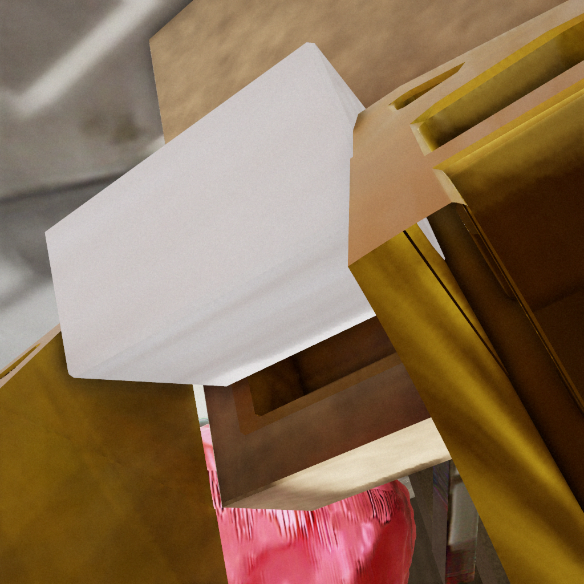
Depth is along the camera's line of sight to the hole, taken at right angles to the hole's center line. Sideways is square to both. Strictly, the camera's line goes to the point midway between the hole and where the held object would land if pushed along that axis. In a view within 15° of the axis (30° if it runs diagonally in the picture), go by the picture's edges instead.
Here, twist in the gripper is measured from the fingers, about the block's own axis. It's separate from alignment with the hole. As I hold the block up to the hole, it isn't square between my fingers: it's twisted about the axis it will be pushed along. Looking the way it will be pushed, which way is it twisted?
Clockwise
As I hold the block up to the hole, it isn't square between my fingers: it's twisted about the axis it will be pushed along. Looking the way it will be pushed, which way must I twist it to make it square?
Counterclockwise
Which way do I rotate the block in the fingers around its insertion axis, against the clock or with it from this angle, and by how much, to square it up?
Against the clock, 2°
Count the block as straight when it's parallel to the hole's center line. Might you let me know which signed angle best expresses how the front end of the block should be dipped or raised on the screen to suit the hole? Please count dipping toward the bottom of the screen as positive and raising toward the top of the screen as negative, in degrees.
+5°
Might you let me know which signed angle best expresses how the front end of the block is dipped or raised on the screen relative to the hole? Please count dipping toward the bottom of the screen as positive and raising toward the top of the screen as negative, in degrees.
-5°
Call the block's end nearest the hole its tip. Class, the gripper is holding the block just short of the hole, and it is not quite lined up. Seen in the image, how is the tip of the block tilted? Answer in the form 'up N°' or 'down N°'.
up 5°
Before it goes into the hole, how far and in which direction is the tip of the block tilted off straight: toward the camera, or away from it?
9° away from the camera
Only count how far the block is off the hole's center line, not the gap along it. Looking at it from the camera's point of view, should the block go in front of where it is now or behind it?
front
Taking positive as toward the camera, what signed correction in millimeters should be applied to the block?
+3 mm
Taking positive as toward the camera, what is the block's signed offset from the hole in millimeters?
-3 mm
